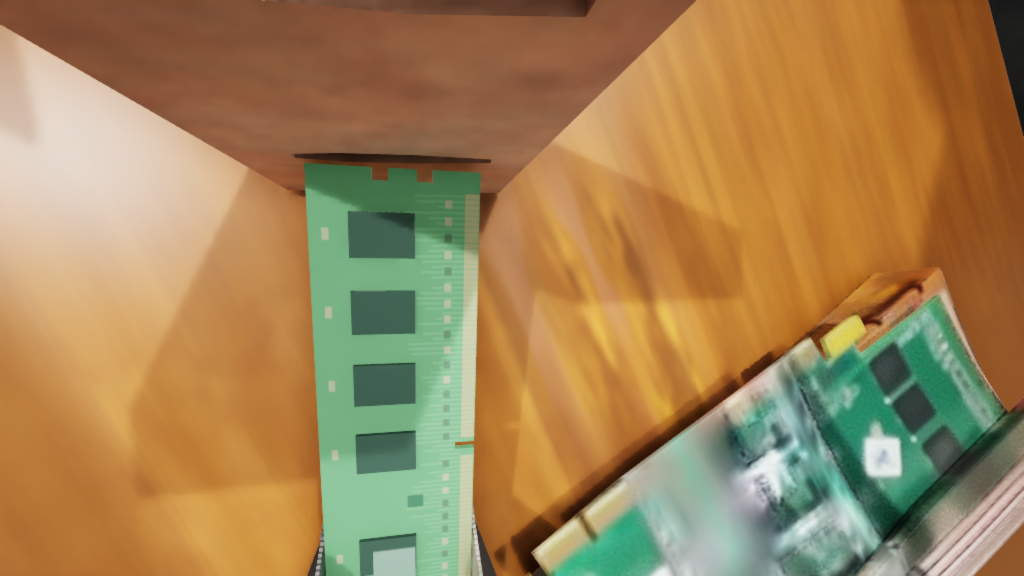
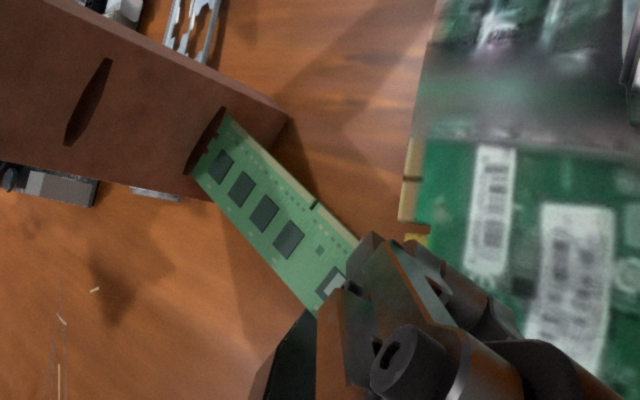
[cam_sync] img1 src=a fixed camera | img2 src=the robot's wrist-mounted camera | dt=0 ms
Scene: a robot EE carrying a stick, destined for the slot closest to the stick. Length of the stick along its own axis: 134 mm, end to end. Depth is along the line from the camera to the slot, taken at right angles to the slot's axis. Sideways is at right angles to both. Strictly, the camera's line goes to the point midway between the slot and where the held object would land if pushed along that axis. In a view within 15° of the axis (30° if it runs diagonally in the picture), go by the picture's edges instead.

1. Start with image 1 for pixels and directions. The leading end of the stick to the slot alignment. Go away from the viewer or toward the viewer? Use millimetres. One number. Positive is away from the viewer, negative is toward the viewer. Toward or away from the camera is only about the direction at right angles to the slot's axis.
-2
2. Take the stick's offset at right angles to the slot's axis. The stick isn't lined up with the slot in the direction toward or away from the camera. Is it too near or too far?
Too far
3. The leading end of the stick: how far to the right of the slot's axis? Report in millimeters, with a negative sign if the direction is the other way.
0
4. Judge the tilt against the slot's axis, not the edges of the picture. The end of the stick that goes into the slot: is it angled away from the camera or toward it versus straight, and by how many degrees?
Toward the camera, 9°
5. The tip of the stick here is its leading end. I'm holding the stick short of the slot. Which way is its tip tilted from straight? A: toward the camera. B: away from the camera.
A
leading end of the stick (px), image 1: [396, 167]
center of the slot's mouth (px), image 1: [396, 159]
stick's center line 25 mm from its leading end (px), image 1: [396, 304]
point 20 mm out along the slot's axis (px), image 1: [400, 274]
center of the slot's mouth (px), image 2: [204, 141]
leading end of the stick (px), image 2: [209, 144]
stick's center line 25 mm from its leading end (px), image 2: [244, 182]
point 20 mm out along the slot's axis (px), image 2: [227, 168]
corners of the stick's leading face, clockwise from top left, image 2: [227, 113], [229, 114], [192, 174], [189, 173]
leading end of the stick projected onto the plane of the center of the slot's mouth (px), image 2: [208, 143]
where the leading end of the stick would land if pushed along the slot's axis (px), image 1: [396, 161]
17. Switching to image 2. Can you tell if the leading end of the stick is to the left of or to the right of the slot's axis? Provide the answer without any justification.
right
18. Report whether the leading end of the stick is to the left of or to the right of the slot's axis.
right
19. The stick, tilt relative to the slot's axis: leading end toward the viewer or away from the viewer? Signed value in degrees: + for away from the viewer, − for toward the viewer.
-9
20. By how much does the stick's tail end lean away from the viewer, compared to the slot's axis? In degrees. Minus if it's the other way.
9
